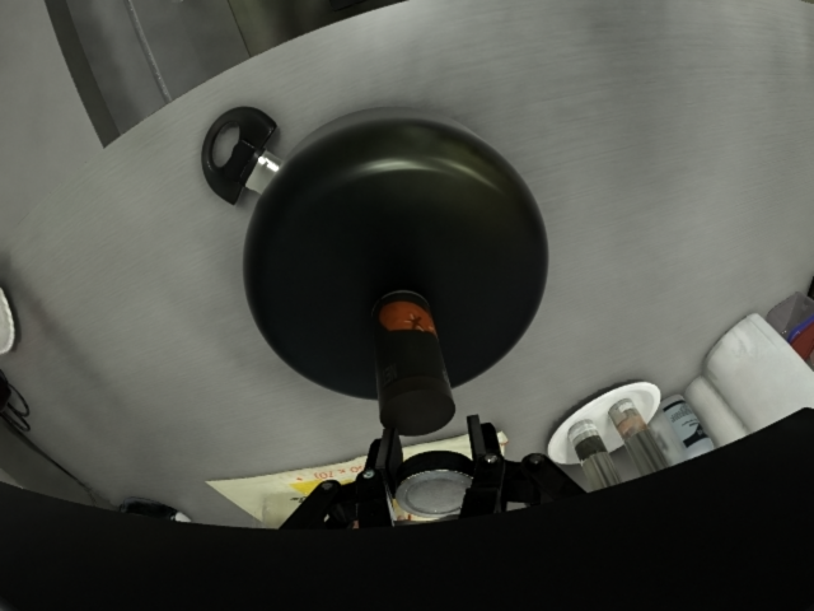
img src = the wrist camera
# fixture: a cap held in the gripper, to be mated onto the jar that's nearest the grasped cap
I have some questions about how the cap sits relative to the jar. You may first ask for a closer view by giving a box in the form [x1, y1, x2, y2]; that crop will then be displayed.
[340, 360, 520, 540]
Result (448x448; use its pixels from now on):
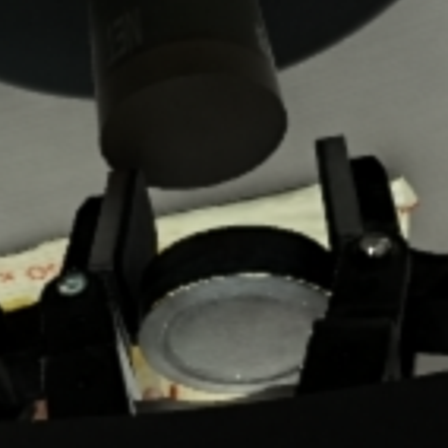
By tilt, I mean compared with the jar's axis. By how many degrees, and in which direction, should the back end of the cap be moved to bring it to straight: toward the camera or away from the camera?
9.4°, away from the camera
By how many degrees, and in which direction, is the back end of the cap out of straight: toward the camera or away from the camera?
9.4°, toward the camera
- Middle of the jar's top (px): x=194, y=137
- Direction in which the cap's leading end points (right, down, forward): [0.01, -0.46, 0.89]
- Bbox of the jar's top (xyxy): [99, 73, 286, 191]
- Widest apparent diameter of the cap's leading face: 203 px
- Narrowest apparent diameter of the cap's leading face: 119 px
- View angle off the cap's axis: 53.2°
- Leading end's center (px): x=241, y=289
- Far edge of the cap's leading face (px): x=248, y=344
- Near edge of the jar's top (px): x=182, y=75
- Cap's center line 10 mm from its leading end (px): x=243, y=330
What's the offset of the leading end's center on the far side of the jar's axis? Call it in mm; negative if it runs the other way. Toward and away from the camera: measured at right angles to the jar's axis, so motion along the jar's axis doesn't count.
10.8
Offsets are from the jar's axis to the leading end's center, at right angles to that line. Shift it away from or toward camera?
Toward
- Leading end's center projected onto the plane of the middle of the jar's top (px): x=216, y=162
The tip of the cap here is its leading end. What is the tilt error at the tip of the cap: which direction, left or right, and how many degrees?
Right, 6.0°
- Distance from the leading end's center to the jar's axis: 11.4 mm
